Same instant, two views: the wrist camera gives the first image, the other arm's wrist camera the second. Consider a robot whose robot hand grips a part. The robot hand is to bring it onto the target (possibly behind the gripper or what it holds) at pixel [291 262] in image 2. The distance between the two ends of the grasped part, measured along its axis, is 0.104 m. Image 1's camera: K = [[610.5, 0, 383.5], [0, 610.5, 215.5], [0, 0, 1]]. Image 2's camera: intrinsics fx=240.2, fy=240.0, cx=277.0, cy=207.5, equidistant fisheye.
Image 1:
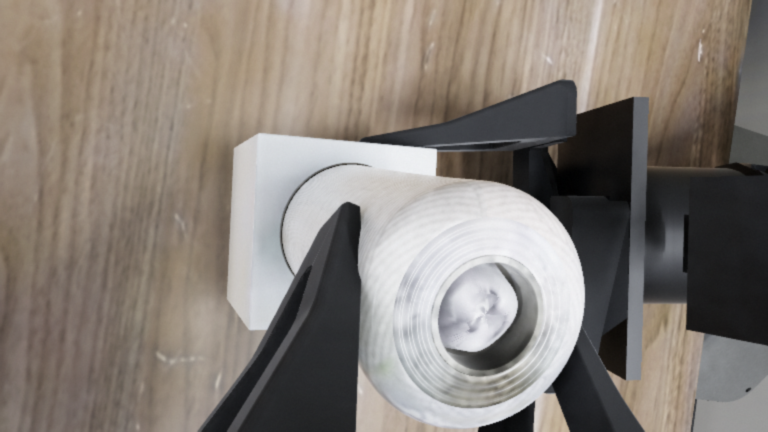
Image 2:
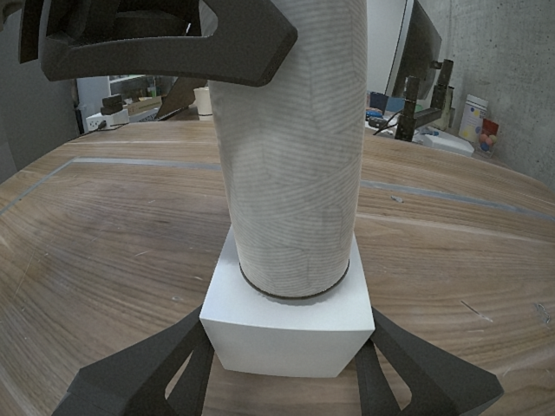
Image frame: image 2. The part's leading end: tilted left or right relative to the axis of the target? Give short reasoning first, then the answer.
Leading end at (294, 256)
50 mm back along its center line: (290, 142)
If it were straight, that would be at (305, 144)
The difference has a component of 15.1 px left
At about 3.1 px/mm, that's 15.1 / 3.1 = 4.9 mm
Its tail end leans asin(4.9 / 50) = 6° that way, so its leading end points right
Answer: Right
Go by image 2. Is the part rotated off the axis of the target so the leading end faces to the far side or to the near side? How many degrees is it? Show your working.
If it were straight, the part would be seen about 44° from end-on
It's seen about 47° from end-on
Its tail end leans 47 - 44 = 3° to the far side, so its leading end points to the near side
Answer: Near side, 3°
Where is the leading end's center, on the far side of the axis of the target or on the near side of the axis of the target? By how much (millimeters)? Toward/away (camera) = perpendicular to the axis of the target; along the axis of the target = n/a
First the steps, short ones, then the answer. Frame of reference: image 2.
Image 2: leading end at (294, 256), target at (291, 262)
Image 1: leading end at (349, 232), target at (348, 234)
Let g be the gap along the axis, d the offset away from image 2's camera, and s the offset to the right in image 2
s ≈ 1.0 mm
In image 2 it looks 2.7 mm out along the axis: 0.68 g + 0.73 d = 2.7
In image 1 it looks 0.4 mm out along the axis: 0.3 g - 0.95 d - 0.1 s = 0.4
Solving: g = 3.4 mm, d = 0.5 mm
Answer: Far side, 0.5 mm
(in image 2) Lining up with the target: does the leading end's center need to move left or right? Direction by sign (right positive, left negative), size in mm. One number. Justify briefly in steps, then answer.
Leading end at (294, 256), target at (291, 262)
Gap along the axis ≈ 3.3 mm
Pushed straight on, it lands at (293, 261)
Its miss has a component of 2.2 px right
Scale that way ≈ 2.26 px/mm
Offset = 2.2 / 2.26 = 1.0 mm
Answer: -1.0
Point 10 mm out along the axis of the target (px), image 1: (356, 236)
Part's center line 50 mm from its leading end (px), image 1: (395, 260)
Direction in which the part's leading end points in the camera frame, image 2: [0.06, 0.85, 0.52]
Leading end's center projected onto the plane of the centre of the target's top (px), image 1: (346, 232)
